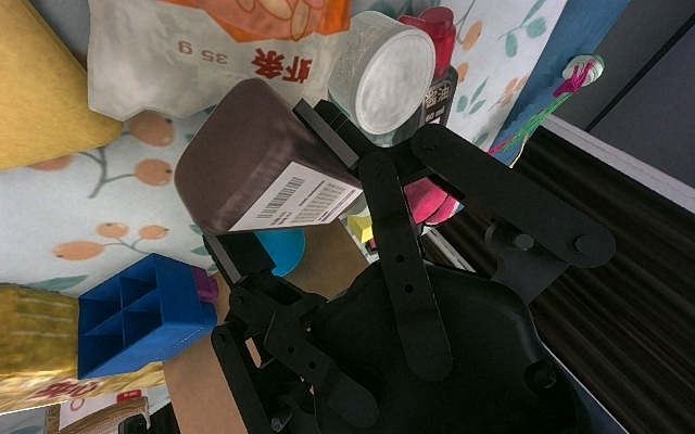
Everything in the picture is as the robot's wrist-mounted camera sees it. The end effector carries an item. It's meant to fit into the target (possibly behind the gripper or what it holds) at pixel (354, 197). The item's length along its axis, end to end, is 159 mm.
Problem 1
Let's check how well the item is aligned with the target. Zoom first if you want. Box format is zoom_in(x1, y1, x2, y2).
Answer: zoom_in(200, 50, 380, 230)
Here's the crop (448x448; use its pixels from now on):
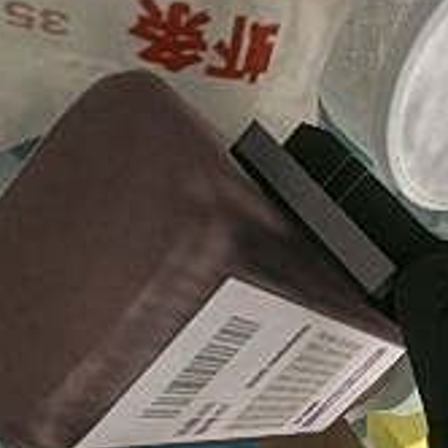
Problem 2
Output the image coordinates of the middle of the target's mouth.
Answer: (385, 366)
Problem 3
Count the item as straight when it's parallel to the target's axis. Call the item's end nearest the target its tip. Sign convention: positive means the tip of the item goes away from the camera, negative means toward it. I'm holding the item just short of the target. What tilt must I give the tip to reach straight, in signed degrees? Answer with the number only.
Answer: -19
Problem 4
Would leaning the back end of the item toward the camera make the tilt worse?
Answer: Yes
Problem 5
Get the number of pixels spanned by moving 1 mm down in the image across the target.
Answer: 2.3
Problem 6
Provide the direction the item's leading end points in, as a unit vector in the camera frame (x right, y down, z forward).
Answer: [0.31, 0.01, 0.95]
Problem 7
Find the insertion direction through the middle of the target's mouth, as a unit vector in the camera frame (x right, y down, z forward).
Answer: [0.59, 0.10, 0.80]
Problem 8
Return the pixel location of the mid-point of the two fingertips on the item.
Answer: (156, 301)
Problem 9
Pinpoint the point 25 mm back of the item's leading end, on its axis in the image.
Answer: (347, 351)
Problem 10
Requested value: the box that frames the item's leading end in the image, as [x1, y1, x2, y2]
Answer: [332, 320, 405, 397]
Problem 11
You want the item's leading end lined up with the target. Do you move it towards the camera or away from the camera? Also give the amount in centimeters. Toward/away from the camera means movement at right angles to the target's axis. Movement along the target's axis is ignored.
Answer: 0.3 cm towards
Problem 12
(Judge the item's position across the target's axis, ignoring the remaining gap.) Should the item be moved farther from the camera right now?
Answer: No
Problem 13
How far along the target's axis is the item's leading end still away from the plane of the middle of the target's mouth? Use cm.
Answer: 0.9 cm
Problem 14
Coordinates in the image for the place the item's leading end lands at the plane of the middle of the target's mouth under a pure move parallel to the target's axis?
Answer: (380, 362)
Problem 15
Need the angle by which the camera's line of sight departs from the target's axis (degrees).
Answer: 36
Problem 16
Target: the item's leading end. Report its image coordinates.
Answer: (368, 358)
